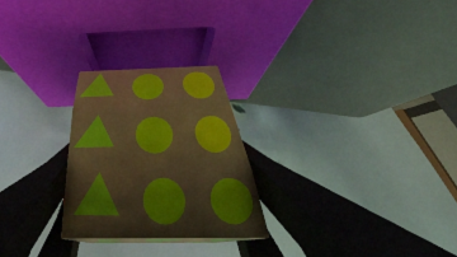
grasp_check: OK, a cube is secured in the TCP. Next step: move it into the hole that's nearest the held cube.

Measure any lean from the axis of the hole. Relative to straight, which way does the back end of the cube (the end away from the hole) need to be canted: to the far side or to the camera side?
Far side

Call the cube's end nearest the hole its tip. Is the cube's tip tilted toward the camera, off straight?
No.

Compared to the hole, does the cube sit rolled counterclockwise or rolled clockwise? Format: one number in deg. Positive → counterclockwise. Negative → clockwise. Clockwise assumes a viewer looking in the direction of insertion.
0

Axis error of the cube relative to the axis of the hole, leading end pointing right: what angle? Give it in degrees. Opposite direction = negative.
0

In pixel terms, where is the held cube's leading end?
(150, 101)

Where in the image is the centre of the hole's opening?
(148, 67)

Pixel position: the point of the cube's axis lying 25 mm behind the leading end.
(152, 152)

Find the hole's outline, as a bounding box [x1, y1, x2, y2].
[75, 25, 217, 95]

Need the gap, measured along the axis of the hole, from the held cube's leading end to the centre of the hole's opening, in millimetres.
20 mm

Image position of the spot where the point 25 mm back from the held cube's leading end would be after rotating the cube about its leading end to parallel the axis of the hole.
(152, 153)

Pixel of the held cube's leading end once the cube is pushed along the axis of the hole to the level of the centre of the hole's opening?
(148, 67)
